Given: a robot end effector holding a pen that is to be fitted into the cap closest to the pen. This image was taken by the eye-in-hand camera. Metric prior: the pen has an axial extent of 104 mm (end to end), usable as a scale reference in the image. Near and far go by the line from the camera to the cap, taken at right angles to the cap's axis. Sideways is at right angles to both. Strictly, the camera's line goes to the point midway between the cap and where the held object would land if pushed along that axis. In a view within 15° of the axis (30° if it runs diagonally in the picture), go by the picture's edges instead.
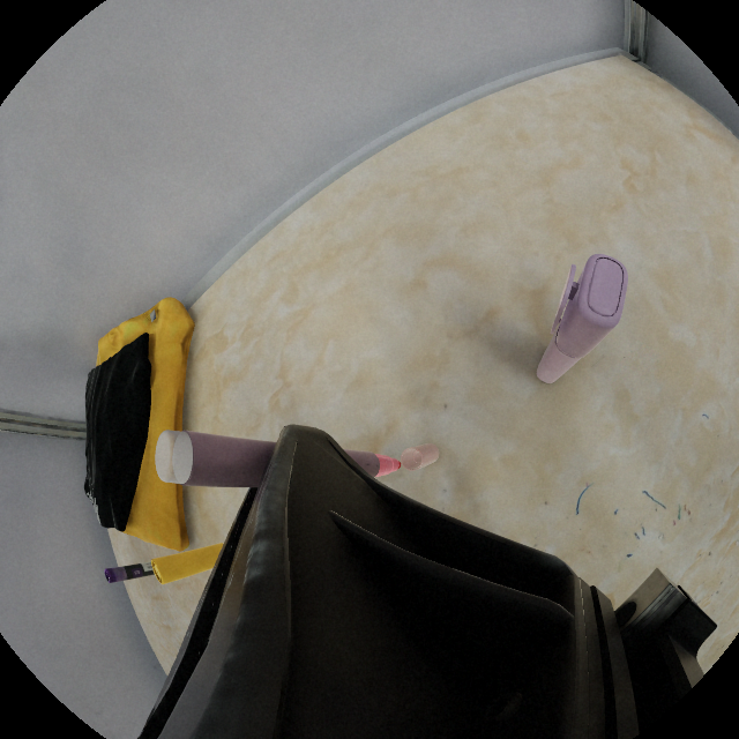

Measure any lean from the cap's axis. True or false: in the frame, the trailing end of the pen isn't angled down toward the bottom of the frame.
True

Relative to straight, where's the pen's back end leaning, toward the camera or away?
It's leaning away from the camera.

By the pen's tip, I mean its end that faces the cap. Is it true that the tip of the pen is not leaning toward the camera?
No
